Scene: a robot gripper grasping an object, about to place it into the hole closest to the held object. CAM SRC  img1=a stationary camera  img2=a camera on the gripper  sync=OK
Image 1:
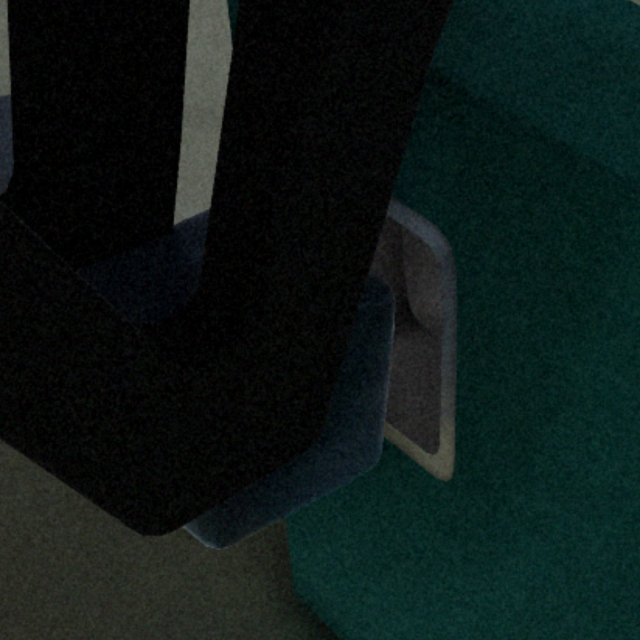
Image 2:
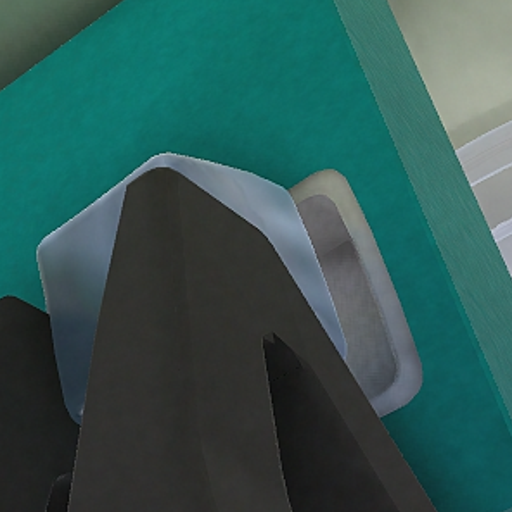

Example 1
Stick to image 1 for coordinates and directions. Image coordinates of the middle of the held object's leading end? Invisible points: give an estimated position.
(325, 326)
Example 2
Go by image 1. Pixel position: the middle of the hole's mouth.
(364, 308)
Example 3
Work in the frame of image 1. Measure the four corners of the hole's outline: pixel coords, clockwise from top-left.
(282, 144), (439, 250), (446, 472), (302, 355)
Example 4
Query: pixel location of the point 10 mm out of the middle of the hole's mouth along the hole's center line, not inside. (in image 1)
(256, 352)
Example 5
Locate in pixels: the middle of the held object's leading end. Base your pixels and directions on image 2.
(253, 317)
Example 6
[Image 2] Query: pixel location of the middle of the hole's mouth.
(272, 331)
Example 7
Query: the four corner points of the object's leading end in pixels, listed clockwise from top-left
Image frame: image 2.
(159, 277), (302, 184), (361, 363), (204, 448)
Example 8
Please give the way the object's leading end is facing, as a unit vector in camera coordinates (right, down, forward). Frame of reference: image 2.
[0.65, 0.17, 0.74]
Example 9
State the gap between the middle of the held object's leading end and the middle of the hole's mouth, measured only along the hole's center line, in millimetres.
4
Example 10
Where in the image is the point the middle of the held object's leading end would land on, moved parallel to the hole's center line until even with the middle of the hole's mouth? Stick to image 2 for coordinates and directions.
(273, 325)
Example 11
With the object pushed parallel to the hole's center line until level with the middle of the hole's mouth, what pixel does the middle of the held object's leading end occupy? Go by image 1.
(362, 311)
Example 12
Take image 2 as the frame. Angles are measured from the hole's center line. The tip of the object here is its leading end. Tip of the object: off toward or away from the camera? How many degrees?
Toward, 4°
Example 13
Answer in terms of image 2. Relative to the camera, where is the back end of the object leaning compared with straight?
Away from the camera
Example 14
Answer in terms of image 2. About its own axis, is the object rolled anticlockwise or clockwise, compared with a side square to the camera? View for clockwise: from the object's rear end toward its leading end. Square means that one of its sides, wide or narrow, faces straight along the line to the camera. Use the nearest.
Anticlockwise
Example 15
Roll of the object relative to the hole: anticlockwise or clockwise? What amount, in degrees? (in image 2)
3 degrees clockwise
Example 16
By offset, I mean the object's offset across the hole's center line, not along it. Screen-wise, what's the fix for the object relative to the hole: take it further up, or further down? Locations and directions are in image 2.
Take it further down on the screen.
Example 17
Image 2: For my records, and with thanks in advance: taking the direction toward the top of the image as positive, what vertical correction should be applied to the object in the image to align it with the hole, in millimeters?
-1 mm
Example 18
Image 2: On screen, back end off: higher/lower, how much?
Lower, 6°
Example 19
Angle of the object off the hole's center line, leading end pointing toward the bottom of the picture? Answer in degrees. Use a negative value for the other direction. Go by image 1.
-4
